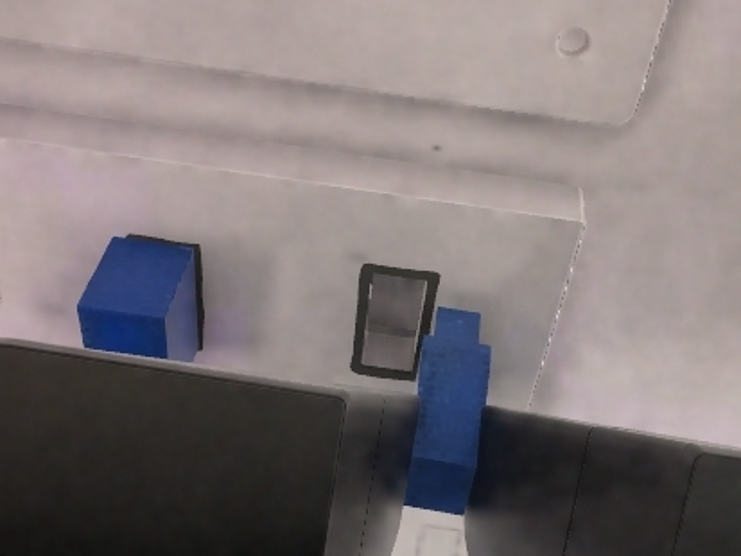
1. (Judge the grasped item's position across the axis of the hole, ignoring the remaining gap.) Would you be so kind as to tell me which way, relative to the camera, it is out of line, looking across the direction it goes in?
Away from the camera
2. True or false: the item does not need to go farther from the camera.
True
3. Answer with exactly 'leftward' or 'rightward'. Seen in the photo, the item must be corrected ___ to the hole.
leftward
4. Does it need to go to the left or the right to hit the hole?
left
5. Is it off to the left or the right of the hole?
right
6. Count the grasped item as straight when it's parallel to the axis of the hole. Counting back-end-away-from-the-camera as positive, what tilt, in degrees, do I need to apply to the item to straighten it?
5 degrees
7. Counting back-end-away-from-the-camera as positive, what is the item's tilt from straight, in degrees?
-5 degrees
